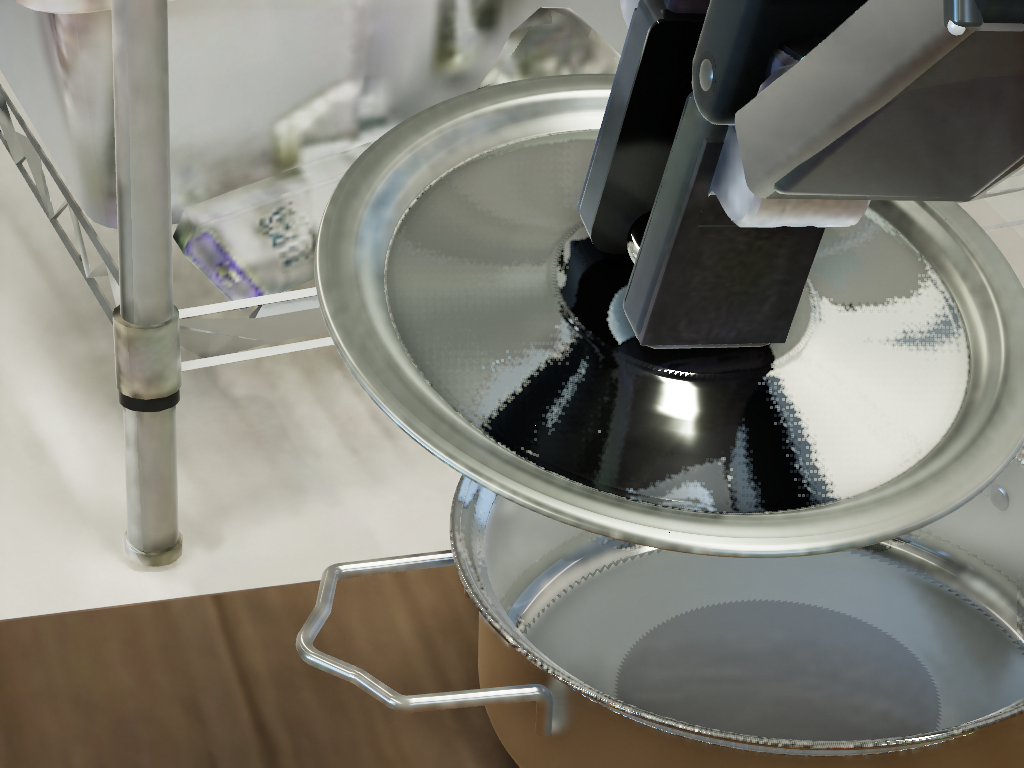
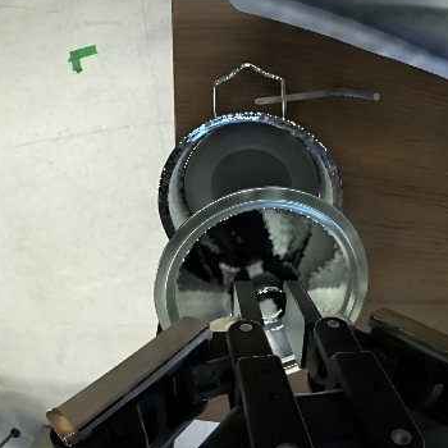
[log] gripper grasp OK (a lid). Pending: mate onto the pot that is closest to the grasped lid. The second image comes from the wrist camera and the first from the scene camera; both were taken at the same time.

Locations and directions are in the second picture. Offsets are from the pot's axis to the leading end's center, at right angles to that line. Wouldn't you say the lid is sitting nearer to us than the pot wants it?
No

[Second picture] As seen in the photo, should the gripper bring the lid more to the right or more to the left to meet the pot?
It should bring it more to the left.

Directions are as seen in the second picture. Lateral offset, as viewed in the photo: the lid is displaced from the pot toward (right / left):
Right

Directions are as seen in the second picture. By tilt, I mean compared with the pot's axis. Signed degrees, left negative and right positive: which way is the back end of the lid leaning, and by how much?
+9.7°

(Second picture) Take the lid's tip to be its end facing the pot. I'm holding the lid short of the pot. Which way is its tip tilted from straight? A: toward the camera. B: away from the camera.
B

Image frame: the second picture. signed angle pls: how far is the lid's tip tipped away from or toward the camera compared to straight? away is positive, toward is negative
+4.5°
